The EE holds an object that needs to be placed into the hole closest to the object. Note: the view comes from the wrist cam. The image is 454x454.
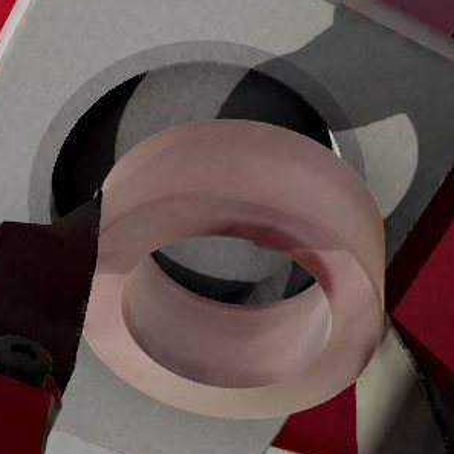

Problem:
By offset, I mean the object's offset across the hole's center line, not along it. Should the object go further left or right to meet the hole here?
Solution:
left
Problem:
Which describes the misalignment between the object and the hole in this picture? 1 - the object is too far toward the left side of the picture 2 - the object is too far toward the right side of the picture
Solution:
2
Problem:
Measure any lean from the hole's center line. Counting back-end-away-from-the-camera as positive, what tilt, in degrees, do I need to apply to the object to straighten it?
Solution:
-12 degrees
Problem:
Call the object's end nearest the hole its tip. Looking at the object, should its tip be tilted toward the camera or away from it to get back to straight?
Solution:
away
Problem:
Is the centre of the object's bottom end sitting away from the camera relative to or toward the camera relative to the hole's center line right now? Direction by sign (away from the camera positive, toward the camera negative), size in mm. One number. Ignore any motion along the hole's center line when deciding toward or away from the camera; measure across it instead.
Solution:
1
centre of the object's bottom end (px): [238, 234]
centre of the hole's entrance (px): [199, 201]
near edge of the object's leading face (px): [205, 117]
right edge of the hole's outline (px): [344, 169]
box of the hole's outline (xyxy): [50, 62, 345, 329]
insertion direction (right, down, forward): [-0.09, -0.36, 0.93]
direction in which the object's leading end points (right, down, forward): [0.13, -0.58, 0.81]
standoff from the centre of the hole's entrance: 11 mm
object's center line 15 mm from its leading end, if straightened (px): [251, 285]
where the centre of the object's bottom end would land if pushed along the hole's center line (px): [230, 200]
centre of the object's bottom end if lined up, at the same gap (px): [205, 235]
